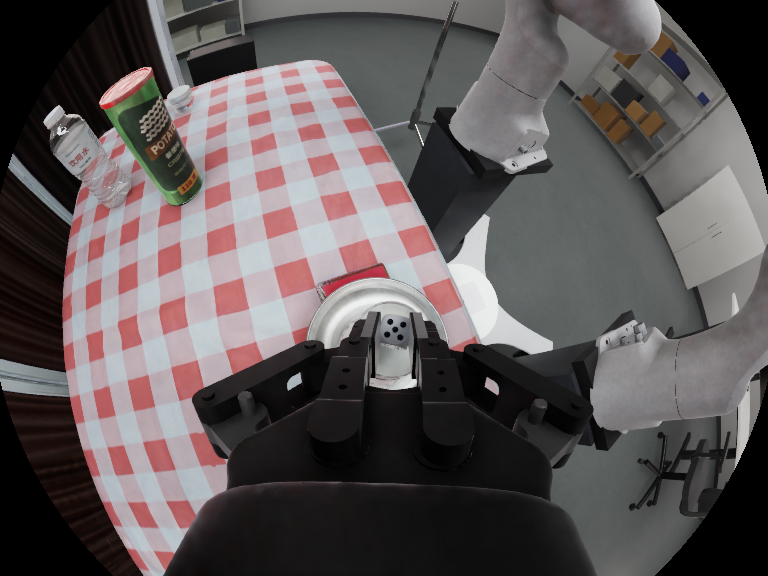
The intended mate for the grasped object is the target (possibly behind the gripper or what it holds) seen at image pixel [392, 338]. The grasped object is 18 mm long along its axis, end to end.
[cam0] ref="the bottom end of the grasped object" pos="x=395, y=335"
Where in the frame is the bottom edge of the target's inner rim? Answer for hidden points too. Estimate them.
x=392, y=376
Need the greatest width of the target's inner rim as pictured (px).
75
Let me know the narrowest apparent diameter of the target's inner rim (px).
72
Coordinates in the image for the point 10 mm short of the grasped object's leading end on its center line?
x=395, y=332
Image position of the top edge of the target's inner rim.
x=392, y=302
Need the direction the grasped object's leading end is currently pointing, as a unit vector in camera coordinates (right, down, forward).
[0.04, 0.34, 0.94]
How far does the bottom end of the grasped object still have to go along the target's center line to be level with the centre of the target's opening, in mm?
Unclear from nearly end-on: about 2 to 22 mm. A side view would help.
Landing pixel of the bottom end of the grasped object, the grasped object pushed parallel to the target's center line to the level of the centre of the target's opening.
x=391, y=338
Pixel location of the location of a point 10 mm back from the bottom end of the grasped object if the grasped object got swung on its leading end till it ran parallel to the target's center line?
x=398, y=332
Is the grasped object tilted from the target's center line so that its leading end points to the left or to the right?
Right
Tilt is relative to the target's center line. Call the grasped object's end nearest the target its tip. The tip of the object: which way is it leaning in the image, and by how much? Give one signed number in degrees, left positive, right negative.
-12°
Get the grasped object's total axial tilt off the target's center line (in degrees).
12
